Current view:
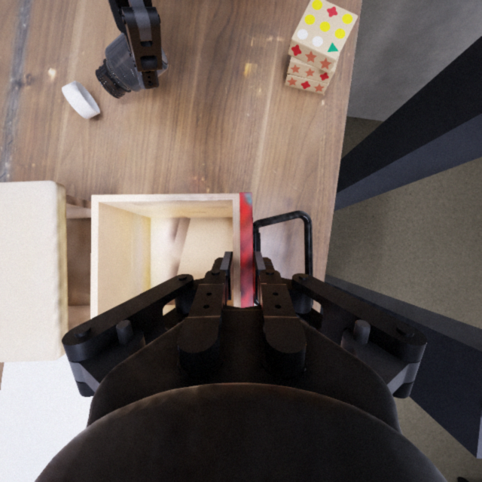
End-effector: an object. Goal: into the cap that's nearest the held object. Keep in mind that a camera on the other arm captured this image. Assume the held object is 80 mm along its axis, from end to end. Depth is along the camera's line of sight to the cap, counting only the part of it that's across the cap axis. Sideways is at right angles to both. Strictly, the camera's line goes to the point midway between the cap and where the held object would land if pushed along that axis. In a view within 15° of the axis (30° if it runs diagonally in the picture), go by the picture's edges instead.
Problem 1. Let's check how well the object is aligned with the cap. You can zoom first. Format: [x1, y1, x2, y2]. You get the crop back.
[40, 20, 160, 140]
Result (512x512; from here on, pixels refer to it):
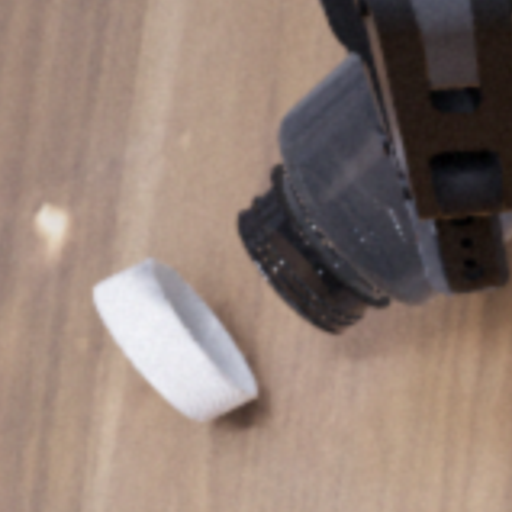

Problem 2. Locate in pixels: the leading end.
(292, 276)

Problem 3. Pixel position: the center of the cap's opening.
(207, 330)

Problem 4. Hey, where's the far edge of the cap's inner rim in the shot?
(220, 323)

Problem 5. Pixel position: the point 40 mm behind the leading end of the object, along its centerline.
(388, 192)

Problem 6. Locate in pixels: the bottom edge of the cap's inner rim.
(253, 392)

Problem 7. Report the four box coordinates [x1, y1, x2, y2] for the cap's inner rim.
[153, 264, 254, 391]

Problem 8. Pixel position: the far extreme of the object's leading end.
(311, 263)

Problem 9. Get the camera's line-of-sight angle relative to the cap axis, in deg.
74.6°

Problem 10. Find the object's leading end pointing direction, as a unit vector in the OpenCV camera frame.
[-0.89, 0.35, 0.31]

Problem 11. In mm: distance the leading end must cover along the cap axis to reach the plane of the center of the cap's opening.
31.7 mm

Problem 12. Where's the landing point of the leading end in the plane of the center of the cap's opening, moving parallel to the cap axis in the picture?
(197, 323)

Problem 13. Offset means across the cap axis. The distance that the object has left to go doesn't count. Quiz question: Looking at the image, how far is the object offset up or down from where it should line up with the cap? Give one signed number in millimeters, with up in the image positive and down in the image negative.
+2.3 mm

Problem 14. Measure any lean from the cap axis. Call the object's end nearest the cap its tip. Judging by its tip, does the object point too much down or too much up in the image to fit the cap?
down

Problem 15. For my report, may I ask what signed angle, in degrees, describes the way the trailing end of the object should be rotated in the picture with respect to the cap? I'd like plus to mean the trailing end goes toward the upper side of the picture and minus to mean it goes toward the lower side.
-9.3°

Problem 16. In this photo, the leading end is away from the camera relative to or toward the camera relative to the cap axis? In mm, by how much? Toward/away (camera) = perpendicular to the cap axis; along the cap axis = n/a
Can't tell exactly from this view: probably between 15.0 mm toward and 0.0 mm. I'd look again from closer, or from another side.

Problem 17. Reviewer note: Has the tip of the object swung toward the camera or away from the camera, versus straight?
The tip has swung 15.7° away from the camera.

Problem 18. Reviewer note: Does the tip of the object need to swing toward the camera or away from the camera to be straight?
The tip needs to swing 15.7° toward the camera.
